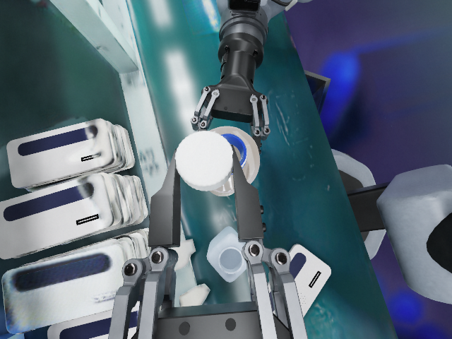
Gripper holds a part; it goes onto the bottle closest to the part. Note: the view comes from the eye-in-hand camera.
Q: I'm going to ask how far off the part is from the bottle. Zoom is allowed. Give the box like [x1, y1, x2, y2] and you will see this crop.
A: [130, 110, 260, 240]
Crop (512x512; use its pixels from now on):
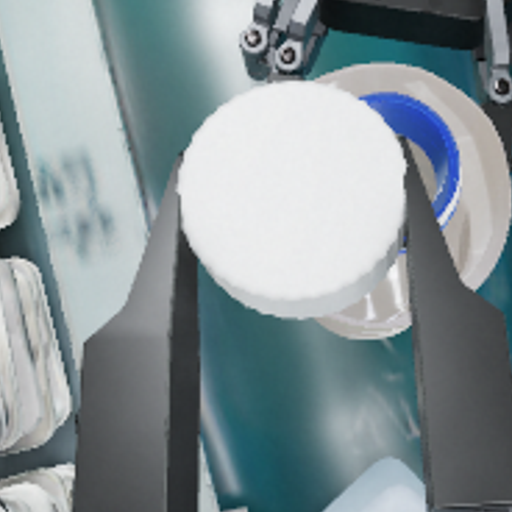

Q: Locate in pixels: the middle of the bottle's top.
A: (386, 161)

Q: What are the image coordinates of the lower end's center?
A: (301, 213)

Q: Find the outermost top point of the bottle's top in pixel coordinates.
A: (386, 91)

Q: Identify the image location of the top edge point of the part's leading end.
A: (303, 115)

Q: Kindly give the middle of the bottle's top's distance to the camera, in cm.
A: 18.1 cm

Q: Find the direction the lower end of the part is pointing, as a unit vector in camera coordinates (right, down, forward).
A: [0.00, 0.28, 0.96]

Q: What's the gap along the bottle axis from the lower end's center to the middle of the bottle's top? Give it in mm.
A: Hard to tell when looking along the axis: probably 19 to 38 mm. A look from the side would help.

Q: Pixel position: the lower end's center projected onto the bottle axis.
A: (393, 124)

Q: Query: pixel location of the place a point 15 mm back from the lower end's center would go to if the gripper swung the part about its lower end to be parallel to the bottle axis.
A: (295, 198)

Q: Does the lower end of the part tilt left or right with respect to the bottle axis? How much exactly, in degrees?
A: Right, 1.7°

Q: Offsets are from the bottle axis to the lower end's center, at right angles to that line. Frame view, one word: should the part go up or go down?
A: up

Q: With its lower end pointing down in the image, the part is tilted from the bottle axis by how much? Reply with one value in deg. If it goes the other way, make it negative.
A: 8.3

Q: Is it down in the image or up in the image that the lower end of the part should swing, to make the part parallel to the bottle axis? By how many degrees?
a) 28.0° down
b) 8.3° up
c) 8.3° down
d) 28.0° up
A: b
